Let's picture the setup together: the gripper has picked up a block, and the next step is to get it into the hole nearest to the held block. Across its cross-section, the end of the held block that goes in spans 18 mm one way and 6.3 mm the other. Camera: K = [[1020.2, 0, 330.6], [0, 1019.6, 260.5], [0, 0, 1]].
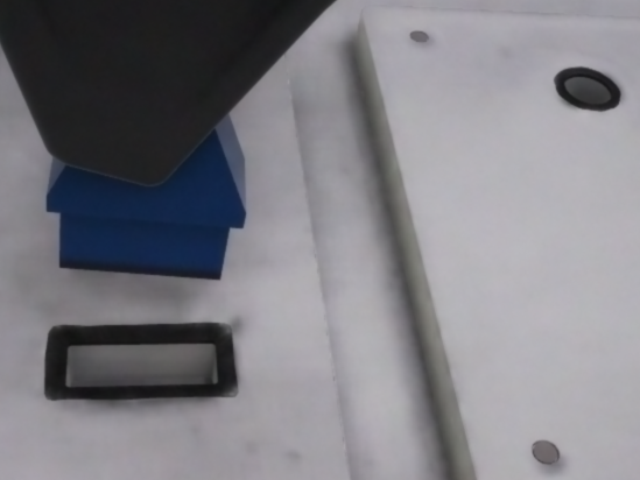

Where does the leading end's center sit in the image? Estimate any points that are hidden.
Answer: (142, 253)
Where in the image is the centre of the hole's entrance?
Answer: (142, 362)
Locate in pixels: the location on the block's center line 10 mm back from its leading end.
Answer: (148, 191)
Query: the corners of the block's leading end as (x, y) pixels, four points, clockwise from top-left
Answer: (64, 227), (220, 240), (220, 280), (59, 267)
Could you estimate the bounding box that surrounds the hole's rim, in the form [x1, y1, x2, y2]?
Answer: [65, 339, 218, 387]
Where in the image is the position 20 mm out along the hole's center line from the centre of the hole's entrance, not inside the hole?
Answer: (142, 258)
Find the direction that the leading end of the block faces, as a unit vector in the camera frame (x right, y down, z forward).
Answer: [-0.20, 0.67, 0.71]
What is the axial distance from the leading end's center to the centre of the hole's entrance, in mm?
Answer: 20.3 mm
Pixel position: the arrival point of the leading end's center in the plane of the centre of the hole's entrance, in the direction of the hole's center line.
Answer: (142, 359)
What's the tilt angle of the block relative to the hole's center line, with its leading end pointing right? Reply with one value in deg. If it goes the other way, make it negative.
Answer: -4
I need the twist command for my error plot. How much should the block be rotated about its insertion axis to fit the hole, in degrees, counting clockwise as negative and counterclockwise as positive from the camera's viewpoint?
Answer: 3°
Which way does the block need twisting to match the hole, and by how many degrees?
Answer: Counterclockwise, 3°
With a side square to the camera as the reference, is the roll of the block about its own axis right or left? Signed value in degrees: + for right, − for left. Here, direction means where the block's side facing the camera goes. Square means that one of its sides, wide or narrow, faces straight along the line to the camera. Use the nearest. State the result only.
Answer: 1
